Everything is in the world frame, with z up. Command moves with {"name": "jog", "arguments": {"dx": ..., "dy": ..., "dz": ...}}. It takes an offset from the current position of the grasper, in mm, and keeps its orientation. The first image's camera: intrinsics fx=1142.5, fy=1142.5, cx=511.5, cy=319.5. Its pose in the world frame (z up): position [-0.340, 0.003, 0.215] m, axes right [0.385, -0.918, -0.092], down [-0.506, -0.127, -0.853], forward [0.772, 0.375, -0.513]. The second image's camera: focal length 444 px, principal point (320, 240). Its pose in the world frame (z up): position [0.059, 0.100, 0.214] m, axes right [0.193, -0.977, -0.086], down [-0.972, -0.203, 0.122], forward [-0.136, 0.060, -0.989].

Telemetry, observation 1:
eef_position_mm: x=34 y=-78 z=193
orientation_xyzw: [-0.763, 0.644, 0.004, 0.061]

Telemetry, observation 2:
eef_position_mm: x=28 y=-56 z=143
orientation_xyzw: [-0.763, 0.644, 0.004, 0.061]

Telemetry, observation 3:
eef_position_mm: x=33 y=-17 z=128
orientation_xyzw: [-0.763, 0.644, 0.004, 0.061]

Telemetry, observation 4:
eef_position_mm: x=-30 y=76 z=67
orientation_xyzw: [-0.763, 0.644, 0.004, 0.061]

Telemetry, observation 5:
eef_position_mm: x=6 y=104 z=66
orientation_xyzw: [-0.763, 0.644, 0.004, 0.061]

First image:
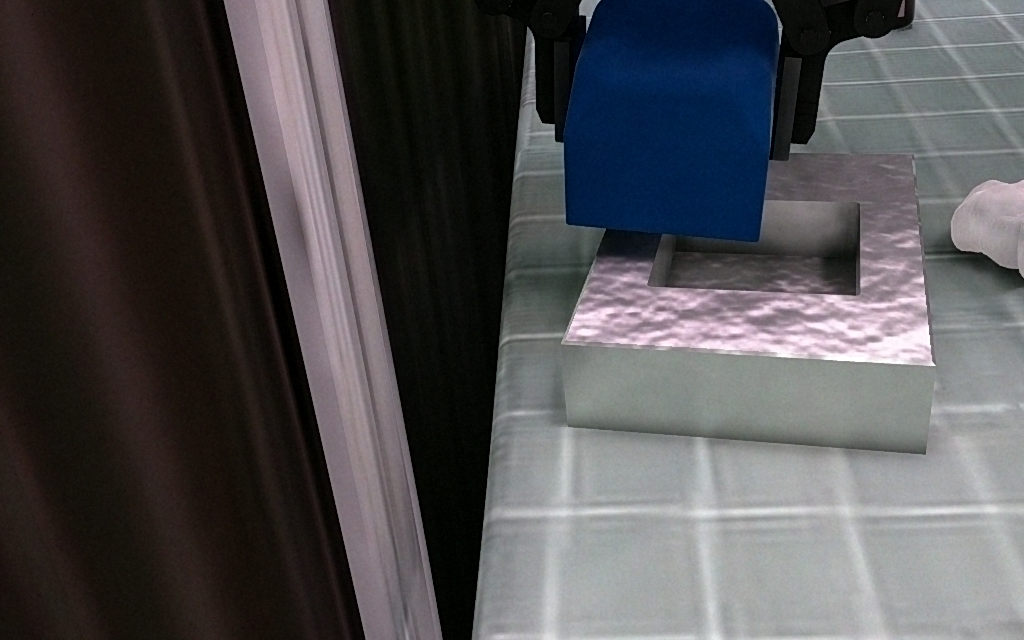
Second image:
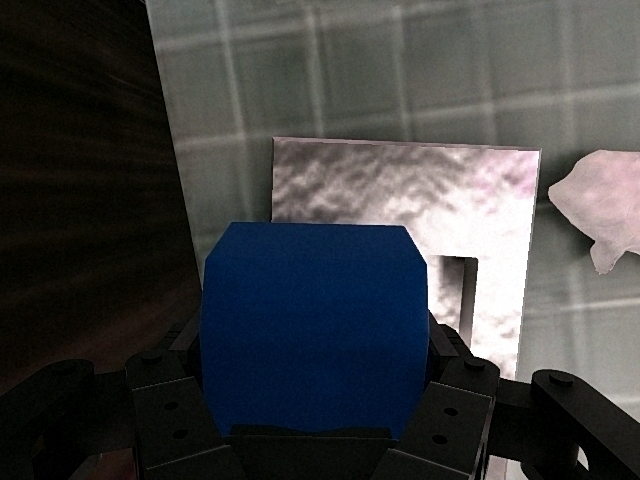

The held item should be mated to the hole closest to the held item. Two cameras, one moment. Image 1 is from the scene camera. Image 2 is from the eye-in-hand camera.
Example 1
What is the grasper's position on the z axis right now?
66 mm
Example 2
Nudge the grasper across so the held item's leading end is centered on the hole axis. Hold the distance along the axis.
{"name": "jog", "arguments": {"dx": -10, "dy": -32, "dz": 0}}
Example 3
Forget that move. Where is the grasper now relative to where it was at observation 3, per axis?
x=-27 y=121 z=-62
